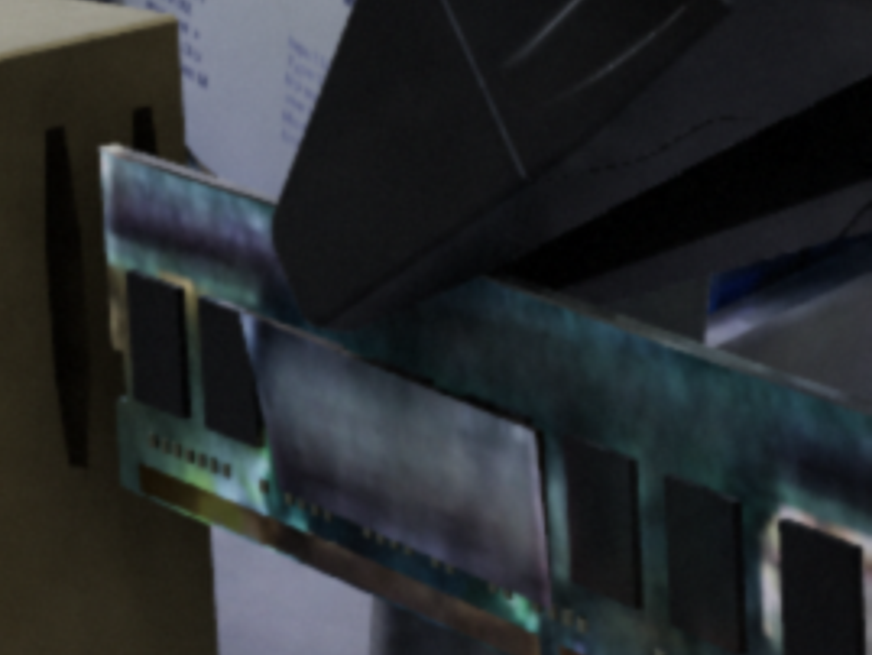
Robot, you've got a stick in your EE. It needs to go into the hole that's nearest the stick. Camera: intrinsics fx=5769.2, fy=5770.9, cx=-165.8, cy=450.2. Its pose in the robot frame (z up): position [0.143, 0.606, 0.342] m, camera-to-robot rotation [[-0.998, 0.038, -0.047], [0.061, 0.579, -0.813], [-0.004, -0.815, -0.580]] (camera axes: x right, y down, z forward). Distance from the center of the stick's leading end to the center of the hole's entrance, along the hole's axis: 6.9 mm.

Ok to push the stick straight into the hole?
No. Tilt the stick's rear end 4.2 degrees up in the image and 10.5 degrees away from the camera, pivoting on its leading end. Then push it straight in.

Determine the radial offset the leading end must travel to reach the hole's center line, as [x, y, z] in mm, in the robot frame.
[0.1, -0.1, 0.4]

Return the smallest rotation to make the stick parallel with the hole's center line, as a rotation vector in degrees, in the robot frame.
[1, -4, 11]

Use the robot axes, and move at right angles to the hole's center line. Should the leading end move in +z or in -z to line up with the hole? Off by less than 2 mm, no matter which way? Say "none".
none
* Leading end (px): [117, 316]
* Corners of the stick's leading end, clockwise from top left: [99, 147], [114, 144], [135, 483], [120, 486]
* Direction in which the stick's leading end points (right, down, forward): [-0.42, -0.20, 0.89]
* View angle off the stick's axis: 29.6 degrees
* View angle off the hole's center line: 39.3 degrees
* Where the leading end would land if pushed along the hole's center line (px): [68, 305]
